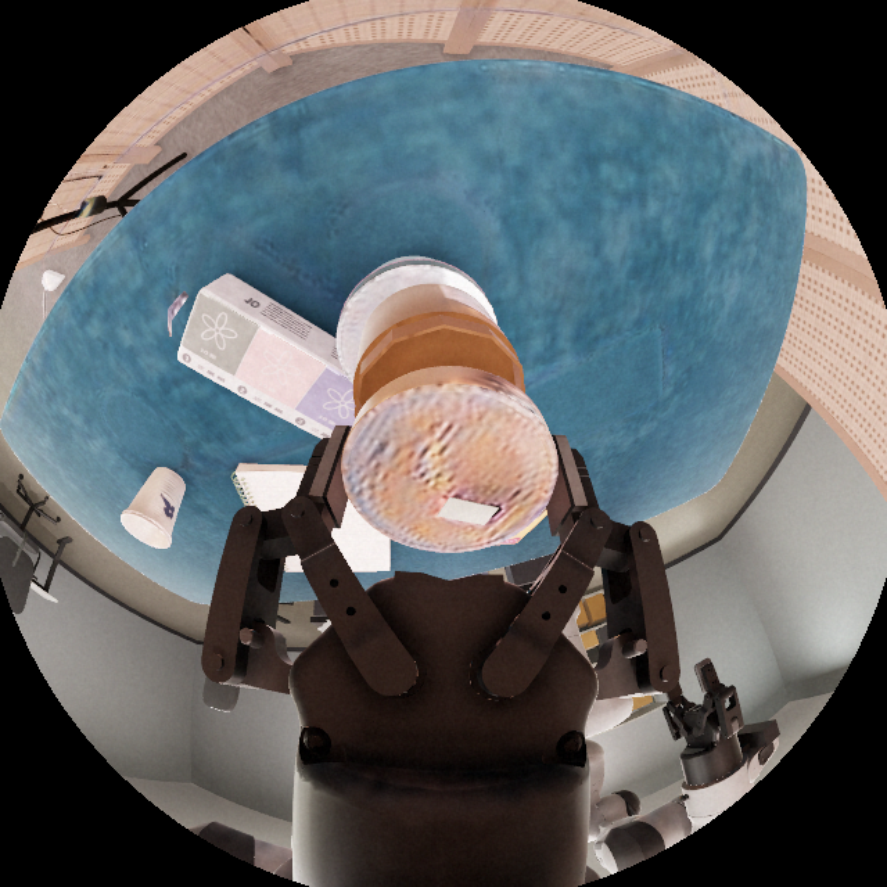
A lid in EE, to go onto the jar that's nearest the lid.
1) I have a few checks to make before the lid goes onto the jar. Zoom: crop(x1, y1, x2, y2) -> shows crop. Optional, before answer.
crop(280, 200, 630, 550)
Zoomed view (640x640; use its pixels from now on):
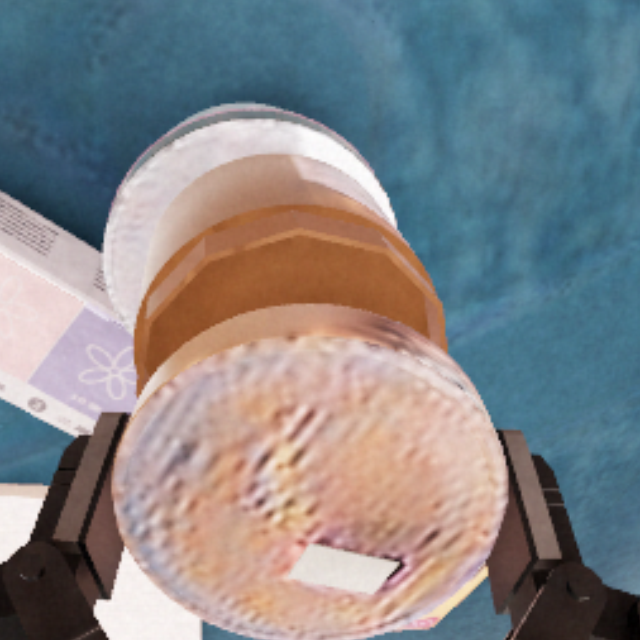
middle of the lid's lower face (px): [309, 480]
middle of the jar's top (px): [297, 380]
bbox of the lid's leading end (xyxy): [126, 302, 491, 602]
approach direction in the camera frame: [-0.14, -0.68, 0.72]
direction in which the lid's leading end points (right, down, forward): [0.01, -0.56, 0.83]
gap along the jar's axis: 20.7 mm
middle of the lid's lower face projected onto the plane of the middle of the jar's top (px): [297, 420]
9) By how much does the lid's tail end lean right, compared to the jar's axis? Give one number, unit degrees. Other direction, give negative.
-6.8
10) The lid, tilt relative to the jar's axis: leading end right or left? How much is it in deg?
6.8° right
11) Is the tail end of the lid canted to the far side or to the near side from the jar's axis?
near side
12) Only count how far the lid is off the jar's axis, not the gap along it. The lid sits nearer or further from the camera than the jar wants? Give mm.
Further, 12.3 mm.
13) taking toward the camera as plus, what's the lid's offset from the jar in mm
-12.3 mm
